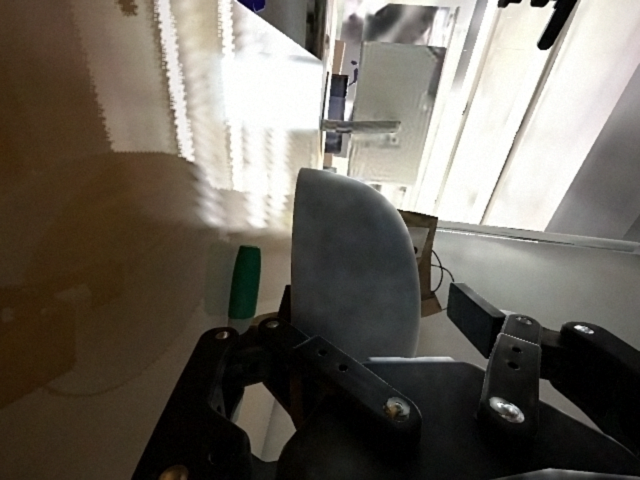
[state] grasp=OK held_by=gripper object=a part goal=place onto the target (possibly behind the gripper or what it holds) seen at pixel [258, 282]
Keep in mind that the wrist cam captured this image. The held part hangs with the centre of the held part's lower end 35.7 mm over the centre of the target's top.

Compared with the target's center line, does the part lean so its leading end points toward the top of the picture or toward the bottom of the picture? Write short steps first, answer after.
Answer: Leading end at [304, 289]
50 mm back along its center line: [371, 289]
If it were straight, that would be at [371, 298]
The difference has a component of 9.3 px toward the top of the picture
At about 1.37 px/mm, that's 9.3 / 1.37 = 6.8 mm
Its back end leans asin(6.8 / 50) = 8° that way, so its leading end points toward the bottom of the picture
Answer: down
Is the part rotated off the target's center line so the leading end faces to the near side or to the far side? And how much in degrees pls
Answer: near side, 1°
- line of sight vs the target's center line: 75°
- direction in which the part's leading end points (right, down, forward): [-1.00, 0.01, 0.01]
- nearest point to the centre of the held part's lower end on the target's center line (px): [304, 288]
